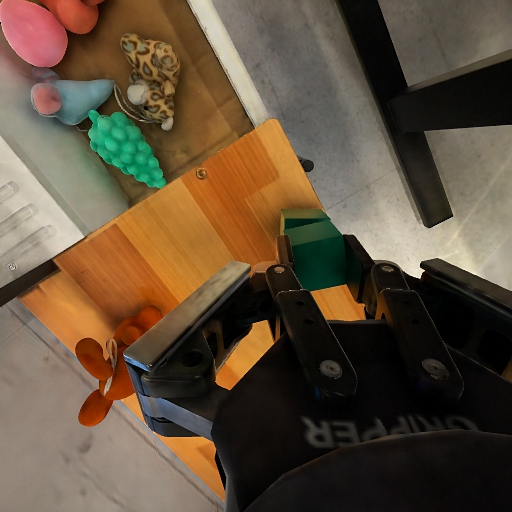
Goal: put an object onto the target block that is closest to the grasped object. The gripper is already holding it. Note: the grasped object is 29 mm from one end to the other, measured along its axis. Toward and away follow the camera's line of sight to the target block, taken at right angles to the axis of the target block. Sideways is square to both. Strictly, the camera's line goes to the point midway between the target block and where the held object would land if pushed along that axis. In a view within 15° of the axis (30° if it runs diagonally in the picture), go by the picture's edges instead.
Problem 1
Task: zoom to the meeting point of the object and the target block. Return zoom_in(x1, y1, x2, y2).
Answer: zoom_in(260, 190, 360, 290)
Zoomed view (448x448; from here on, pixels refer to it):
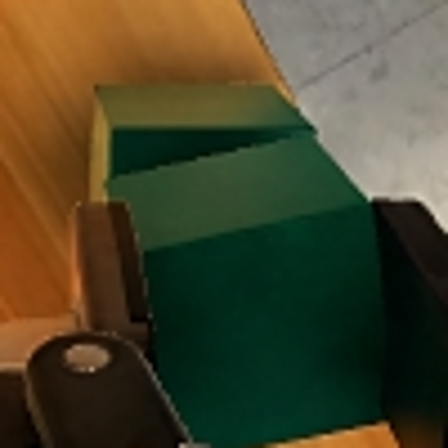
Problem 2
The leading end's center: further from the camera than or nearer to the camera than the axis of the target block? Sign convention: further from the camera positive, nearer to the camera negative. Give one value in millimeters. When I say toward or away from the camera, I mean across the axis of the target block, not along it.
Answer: 1.8
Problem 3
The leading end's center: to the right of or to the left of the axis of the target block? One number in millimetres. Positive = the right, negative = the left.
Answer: 0.3
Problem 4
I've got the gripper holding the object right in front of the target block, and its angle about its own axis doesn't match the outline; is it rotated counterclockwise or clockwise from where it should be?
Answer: It's rotated 13° counterclockwise from where it should be.
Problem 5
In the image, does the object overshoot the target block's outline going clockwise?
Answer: No.
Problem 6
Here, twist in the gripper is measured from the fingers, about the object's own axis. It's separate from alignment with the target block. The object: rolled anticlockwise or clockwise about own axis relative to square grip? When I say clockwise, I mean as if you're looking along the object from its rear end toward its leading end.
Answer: anticlockwise
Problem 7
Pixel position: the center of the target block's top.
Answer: (207, 228)
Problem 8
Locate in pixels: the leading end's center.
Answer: (223, 253)
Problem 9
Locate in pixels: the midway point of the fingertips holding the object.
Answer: (239, 257)
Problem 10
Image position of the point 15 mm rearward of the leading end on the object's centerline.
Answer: (243, 295)
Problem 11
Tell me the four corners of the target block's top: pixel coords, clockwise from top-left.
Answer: (109, 127), (319, 126), (300, 323), (102, 323)
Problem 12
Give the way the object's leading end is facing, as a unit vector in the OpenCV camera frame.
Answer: [0.00, -0.39, 0.92]
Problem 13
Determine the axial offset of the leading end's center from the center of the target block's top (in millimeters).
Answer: 7.1
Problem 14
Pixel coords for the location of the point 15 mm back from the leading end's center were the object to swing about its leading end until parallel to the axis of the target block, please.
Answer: (243, 293)
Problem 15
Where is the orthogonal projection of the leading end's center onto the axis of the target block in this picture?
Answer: (215, 244)
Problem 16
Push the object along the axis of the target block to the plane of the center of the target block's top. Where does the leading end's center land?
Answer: (214, 237)
